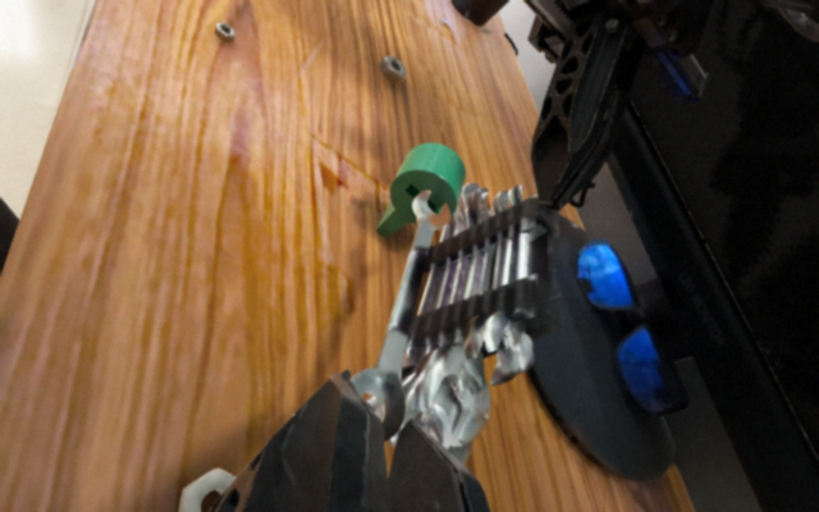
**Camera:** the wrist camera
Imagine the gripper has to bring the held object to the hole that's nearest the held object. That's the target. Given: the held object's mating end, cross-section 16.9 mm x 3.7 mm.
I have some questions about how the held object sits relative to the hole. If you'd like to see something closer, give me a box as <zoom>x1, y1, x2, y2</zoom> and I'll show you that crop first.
<zoom>330, 130, 530, 330</zoom>
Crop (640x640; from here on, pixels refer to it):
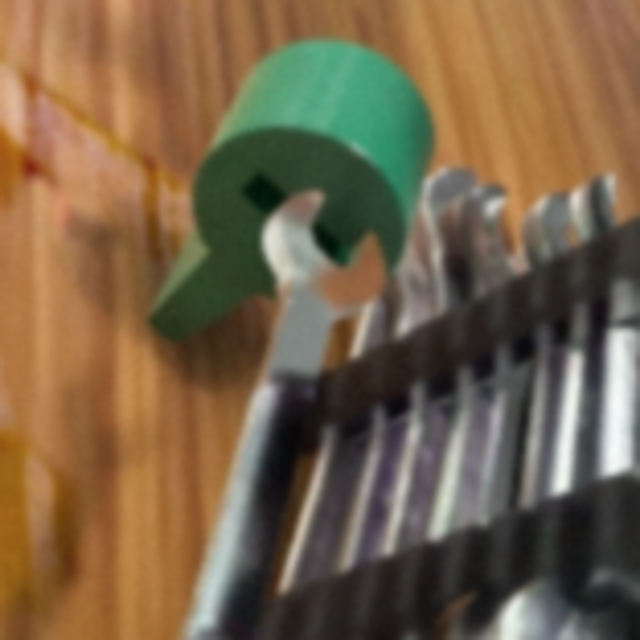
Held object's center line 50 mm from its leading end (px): (251, 509)
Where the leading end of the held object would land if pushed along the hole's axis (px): (350, 183)

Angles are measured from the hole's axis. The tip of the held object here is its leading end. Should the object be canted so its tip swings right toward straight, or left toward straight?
Right

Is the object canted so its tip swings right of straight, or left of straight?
Left
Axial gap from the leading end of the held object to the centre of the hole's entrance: 8 mm

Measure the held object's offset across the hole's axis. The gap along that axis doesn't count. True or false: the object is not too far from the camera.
True

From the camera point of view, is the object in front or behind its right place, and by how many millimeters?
In front, 10 mm

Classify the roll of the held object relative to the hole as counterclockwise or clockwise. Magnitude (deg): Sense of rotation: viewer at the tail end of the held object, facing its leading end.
Counterclockwise, 3 degrees

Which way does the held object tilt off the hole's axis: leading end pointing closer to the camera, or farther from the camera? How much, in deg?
Closer, 2 degrees

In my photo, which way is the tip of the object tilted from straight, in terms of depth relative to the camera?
Toward the camera
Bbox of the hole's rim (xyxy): [238, 171, 354, 271]
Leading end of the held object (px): (337, 217)
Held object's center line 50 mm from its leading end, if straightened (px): (234, 494)
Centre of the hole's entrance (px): (296, 222)

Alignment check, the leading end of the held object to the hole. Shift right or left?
Left

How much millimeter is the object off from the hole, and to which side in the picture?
5 mm to the right
